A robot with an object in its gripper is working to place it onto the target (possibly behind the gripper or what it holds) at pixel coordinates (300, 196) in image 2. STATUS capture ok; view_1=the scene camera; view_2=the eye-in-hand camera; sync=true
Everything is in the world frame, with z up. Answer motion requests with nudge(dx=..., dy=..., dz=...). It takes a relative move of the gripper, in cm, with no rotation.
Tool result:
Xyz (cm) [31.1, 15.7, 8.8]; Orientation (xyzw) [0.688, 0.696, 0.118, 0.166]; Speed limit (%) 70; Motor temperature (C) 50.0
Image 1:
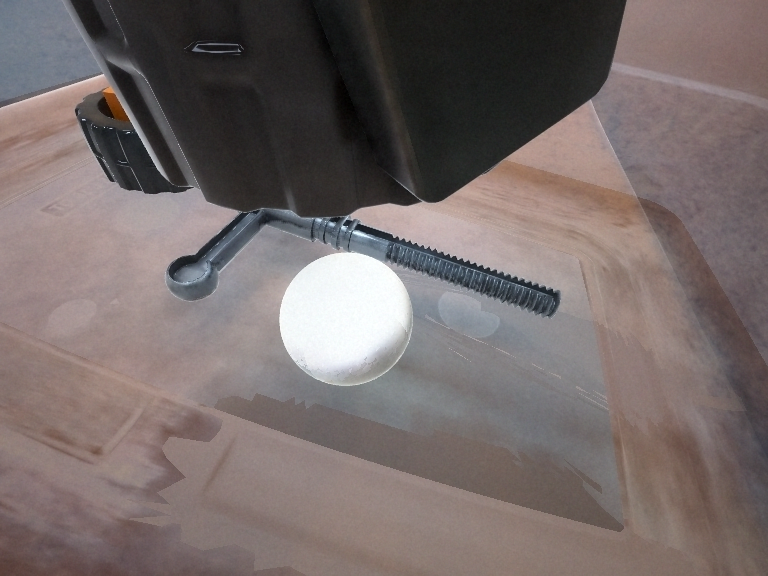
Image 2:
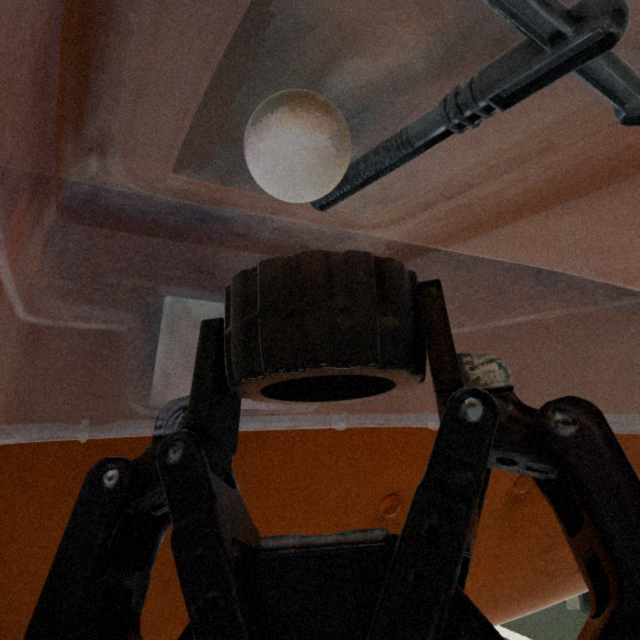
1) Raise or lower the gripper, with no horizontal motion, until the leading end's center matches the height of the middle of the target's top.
nudge(dx=0.0, dy=0.0, dz=-3.4)
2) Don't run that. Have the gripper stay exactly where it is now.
nudge(dx=0.0, dy=0.0, dz=0.0)
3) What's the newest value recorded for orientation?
[0.688, 0.696, 0.118, 0.166]
